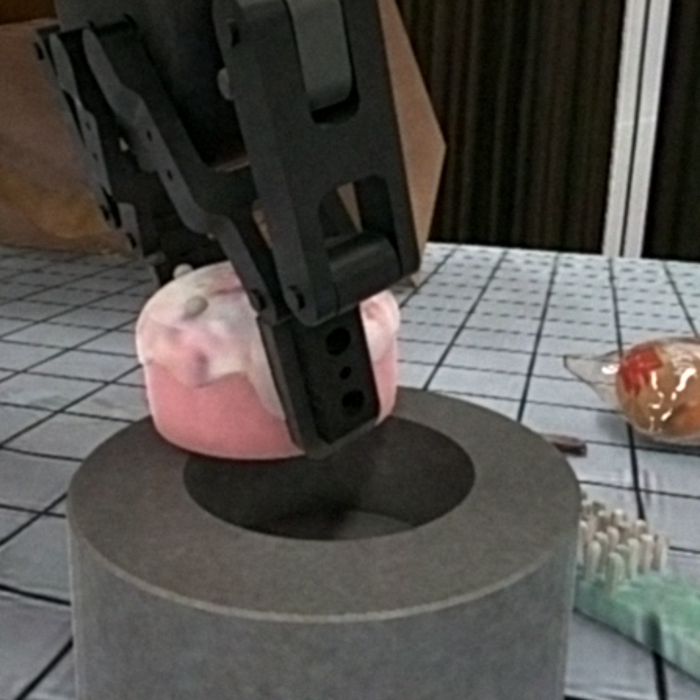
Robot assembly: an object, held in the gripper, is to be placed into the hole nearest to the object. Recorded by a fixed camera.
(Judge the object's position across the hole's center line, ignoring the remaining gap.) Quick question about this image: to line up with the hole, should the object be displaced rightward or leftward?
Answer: It should be displaced rightward.

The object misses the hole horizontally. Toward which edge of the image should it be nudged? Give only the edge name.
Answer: right

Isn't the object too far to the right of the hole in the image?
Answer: No

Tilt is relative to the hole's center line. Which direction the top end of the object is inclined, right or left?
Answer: It is inclined to the left.

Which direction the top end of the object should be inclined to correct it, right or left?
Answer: It should be inclined to the right.

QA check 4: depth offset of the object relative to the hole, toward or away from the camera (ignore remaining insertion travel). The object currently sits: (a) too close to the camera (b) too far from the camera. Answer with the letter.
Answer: b

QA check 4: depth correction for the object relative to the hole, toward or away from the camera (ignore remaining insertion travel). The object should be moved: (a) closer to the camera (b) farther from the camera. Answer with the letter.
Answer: a

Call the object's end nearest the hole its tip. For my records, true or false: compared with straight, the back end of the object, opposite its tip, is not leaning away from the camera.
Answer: True
